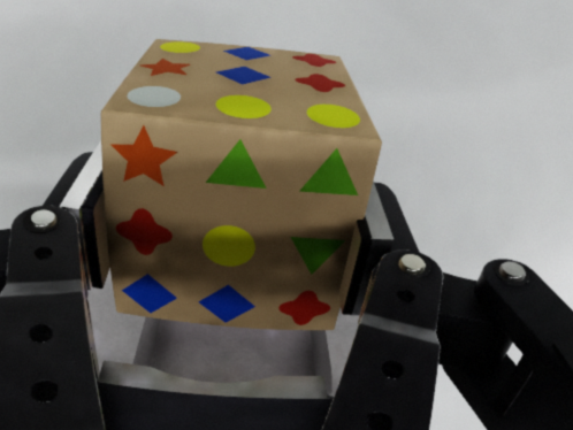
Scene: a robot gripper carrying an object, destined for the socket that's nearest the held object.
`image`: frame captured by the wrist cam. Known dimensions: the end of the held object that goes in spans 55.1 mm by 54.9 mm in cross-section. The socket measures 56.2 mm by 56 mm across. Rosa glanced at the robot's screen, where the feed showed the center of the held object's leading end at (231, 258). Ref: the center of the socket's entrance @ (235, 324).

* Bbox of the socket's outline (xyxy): [128, 263, 336, 395]
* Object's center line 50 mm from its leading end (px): (240, 94)
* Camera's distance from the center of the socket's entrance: 15.8 cm
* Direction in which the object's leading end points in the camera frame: [-0.11, 0.93, 0.35]

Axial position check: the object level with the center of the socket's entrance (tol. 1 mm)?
No
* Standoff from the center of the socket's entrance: 25.7 mm
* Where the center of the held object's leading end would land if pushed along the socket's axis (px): (228, 324)

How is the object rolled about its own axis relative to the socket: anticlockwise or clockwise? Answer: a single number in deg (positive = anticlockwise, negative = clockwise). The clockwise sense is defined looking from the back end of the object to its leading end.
0.9

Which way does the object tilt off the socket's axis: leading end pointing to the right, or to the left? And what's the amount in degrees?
Right, 0.7°

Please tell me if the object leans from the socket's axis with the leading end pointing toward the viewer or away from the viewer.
Away
